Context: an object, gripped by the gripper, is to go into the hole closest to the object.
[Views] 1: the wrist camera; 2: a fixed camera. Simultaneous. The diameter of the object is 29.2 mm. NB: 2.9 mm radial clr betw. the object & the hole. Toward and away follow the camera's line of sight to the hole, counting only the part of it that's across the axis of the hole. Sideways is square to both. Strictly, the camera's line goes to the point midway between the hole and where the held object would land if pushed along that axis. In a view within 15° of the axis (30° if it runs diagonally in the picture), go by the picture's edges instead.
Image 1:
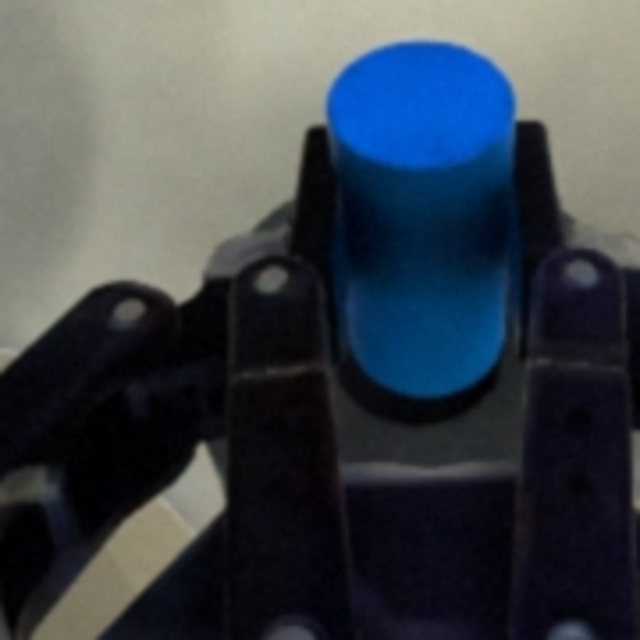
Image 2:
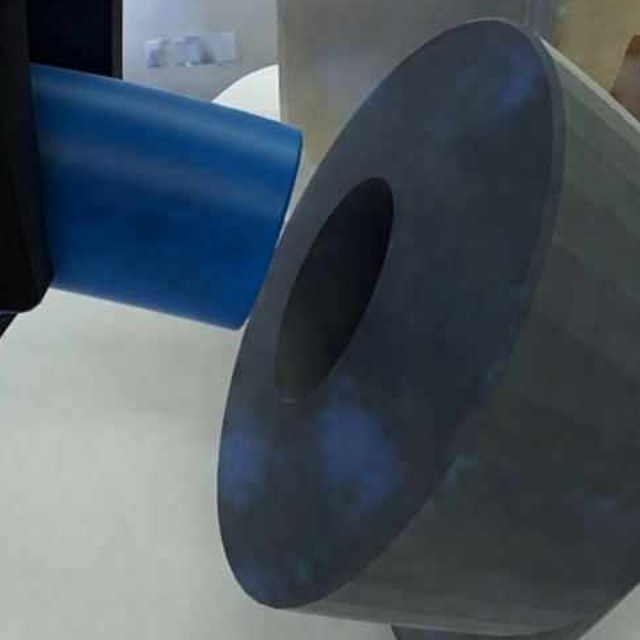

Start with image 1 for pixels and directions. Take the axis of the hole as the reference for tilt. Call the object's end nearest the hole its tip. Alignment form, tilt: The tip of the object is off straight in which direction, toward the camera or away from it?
The tip is off straight by 7° toward the camera.
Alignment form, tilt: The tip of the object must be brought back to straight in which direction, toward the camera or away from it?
The tip must be brought back 7° away from the camera.
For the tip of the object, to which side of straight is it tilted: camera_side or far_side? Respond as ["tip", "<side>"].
["tip", "camera_side"]
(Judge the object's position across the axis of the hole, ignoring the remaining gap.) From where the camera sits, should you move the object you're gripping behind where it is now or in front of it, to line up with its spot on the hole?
Behind
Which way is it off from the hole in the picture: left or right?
Right
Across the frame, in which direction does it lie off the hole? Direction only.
right
